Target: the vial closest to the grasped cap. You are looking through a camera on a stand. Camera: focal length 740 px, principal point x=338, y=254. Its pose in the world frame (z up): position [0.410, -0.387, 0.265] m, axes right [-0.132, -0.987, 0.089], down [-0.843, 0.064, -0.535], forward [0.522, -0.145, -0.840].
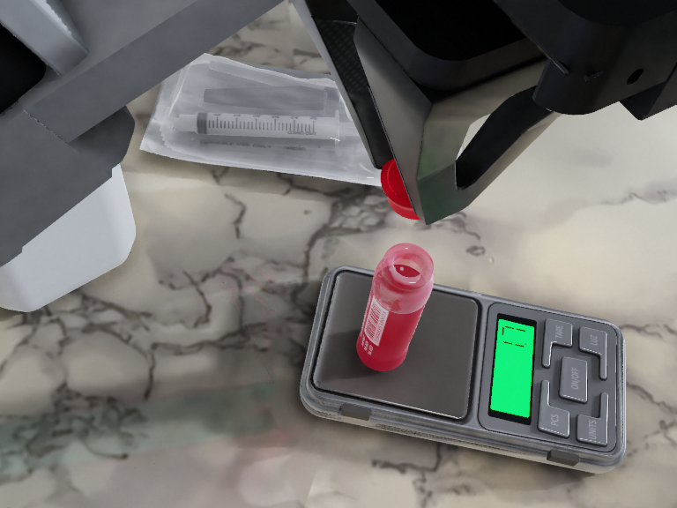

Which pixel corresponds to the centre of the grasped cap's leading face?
x=417, y=193

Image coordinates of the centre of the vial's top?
x=408, y=263

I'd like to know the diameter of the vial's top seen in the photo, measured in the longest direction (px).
52

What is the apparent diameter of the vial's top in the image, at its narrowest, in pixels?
43

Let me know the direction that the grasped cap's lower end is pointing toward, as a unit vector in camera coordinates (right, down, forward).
[0.12, 0.43, 0.90]

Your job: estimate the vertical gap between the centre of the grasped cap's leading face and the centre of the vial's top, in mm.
35.3

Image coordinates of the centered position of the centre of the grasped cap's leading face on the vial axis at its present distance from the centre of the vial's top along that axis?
x=431, y=192

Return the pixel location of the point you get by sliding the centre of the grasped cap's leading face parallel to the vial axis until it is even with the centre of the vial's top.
x=396, y=263

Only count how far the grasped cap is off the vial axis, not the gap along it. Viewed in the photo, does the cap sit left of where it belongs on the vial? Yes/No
Yes

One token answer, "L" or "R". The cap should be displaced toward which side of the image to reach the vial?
R

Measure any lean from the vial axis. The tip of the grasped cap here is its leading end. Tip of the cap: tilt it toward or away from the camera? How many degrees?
Toward, 10°

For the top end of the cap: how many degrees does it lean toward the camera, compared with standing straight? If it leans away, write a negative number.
+10°

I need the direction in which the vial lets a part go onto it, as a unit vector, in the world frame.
[0.00, 0.00, -1.00]

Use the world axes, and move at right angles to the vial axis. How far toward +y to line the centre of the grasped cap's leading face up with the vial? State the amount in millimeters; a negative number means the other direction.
-3.8

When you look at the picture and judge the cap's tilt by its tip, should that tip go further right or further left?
The tip should go further left.

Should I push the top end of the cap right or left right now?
Right

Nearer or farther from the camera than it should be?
nearer

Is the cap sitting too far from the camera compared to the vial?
No

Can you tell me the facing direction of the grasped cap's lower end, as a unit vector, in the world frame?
[0.09, -0.22, -0.97]

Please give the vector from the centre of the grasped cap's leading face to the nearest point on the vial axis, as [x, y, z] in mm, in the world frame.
[-0.1, -3.8, 0.0]
